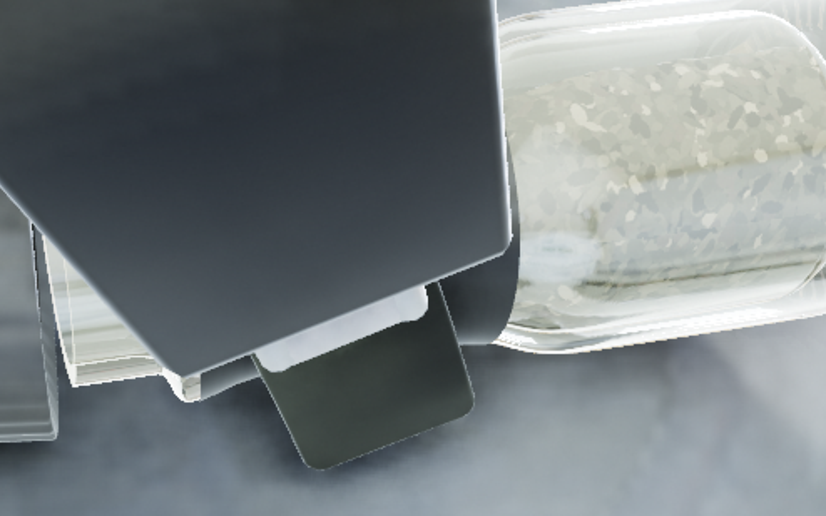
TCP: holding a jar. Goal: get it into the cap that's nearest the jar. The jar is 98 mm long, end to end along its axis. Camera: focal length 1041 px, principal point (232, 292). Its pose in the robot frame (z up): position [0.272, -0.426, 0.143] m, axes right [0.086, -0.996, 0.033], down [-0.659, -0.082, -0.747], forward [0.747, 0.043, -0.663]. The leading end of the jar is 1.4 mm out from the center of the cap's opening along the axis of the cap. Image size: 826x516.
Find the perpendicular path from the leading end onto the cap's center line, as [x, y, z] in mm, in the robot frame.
[-2.7, -0.6, 2.6]
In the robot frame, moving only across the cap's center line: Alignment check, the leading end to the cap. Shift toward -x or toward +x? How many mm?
-x, 3 mm
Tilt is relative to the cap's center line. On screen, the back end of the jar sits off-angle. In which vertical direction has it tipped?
Up
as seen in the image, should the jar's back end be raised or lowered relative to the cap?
it should be lowered.
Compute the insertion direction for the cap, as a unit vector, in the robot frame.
[-0.24, 0.97, 0.00]
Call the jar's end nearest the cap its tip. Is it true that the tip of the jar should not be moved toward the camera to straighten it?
No
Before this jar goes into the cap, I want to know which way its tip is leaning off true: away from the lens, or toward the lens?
Away from the lens
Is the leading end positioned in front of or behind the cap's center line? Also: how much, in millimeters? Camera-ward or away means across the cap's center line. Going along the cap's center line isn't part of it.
Hard to tell from this view: somewhere between 13 mm in front and 6 mm behind. A closer look or another angle would help.
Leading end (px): (54, 253)
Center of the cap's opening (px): (41, 251)
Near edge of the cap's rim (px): (33, 251)
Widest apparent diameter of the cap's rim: 328 px
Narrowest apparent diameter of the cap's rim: 15 px
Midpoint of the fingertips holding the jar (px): (344, 326)
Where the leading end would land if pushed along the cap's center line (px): (43, 253)
